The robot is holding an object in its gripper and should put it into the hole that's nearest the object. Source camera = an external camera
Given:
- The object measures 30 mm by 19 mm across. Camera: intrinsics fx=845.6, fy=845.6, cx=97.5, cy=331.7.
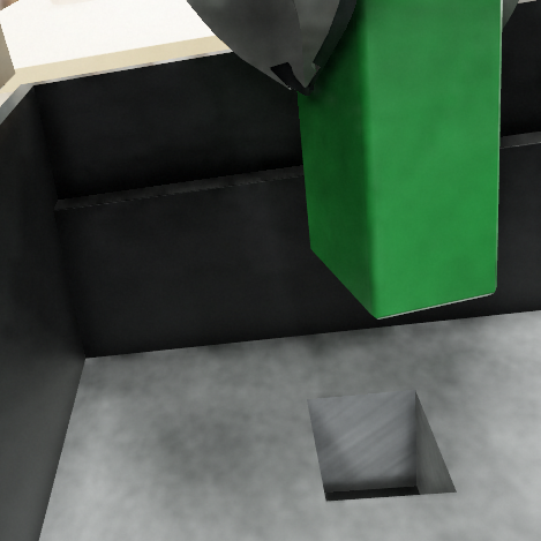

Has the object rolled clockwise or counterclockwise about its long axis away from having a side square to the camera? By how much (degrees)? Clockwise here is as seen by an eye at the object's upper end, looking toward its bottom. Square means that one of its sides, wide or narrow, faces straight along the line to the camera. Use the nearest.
22° counterclockwise
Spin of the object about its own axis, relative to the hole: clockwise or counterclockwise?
counterclockwise
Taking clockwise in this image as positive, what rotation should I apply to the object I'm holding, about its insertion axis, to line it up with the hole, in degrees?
+12°
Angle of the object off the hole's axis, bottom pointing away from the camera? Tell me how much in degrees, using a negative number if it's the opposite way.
0
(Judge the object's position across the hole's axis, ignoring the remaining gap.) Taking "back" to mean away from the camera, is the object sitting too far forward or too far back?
too far forward
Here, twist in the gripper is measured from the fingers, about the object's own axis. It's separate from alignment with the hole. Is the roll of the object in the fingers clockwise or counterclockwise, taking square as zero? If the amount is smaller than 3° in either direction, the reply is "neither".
neither
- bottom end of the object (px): (395, 272)
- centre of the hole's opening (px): (374, 441)
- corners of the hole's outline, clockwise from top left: (306, 399), (415, 389), (458, 492), (325, 501)
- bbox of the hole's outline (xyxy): [306, 389, 458, 501]
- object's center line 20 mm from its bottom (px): (390, 153)
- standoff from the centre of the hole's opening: 34.5 mm
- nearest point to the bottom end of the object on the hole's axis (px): (366, 270)
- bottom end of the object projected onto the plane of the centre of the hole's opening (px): (400, 445)
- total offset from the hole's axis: 4.7 mm
